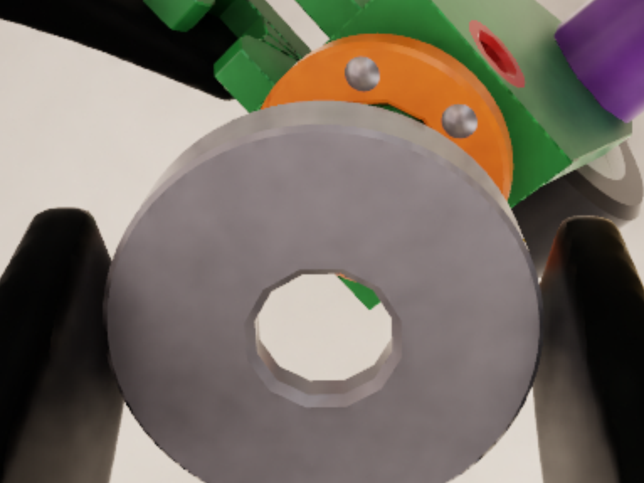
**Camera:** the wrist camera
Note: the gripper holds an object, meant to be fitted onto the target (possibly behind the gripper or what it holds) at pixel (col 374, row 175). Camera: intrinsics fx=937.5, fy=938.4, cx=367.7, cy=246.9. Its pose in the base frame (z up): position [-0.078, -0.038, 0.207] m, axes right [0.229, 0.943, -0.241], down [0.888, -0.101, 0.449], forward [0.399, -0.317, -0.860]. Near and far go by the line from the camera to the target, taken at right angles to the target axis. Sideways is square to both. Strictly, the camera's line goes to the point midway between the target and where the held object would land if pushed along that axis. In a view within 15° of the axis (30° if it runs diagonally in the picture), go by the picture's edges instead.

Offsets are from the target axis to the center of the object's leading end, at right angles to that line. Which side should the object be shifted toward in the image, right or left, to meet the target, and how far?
Left, 2.7 mm
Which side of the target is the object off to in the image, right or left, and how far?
Right, 2.7 mm
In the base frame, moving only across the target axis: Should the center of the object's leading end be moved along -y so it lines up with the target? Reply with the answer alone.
Yes
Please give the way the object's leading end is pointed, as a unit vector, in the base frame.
[0.02, -0.25, -0.97]
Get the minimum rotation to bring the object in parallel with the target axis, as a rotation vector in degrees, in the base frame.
[15, 1, 0]
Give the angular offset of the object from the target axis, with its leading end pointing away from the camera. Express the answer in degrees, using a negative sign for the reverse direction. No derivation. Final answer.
11
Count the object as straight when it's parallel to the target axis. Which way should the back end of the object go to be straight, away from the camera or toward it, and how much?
Away from the camera, 11 degrees.
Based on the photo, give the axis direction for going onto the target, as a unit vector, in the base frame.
[0.00, 0.00, -1.00]
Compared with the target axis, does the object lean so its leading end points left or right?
Left
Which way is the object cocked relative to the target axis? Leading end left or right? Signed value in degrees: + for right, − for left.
-10
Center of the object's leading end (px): [327, 297]
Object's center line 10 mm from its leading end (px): [323, 338]
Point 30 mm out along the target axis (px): [317, 269]
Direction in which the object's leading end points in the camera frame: [0.00, -0.39, 0.92]
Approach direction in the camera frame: [0.24, -0.45, 0.86]
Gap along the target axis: 35.6 mm
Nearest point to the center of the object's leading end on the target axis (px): [303, 292]
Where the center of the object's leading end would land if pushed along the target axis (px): [393, 179]
